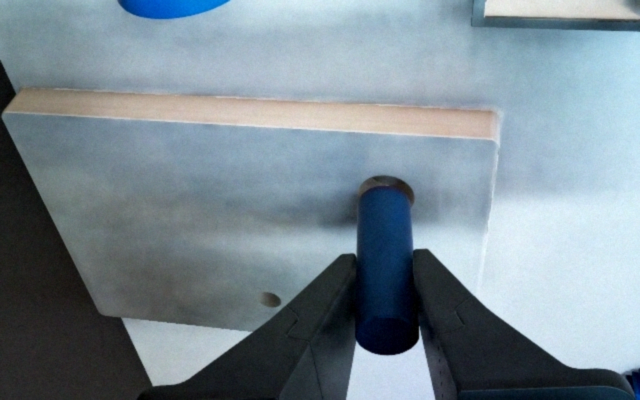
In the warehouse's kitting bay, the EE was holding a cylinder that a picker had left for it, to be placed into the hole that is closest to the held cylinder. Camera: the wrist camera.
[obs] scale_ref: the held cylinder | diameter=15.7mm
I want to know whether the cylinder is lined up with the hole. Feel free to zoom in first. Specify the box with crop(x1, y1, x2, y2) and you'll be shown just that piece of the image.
crop(260, 100, 510, 350)
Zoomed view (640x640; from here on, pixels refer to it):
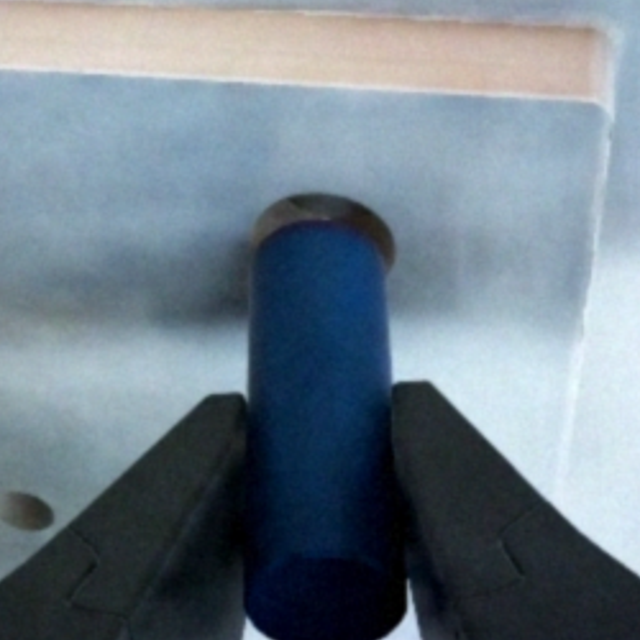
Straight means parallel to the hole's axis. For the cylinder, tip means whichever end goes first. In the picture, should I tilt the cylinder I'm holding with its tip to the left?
No
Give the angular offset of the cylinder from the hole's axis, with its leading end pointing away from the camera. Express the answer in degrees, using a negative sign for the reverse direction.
5
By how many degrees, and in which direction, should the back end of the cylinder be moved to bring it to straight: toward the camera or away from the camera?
5°, away from the camera
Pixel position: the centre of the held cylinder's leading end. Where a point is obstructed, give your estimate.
(316, 268)
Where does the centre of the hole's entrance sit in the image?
(322, 246)
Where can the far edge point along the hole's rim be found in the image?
(314, 295)
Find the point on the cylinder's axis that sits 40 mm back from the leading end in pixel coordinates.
(323, 534)
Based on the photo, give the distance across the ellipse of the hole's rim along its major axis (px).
144 px
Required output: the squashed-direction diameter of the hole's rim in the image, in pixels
101 px
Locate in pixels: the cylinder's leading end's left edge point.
(249, 262)
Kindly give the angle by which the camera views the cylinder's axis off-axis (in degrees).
41°
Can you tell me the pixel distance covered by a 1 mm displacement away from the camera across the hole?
6.0
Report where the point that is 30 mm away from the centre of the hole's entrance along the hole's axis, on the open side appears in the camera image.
(290, 445)
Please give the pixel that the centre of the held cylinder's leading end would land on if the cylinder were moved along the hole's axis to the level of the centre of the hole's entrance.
(319, 249)
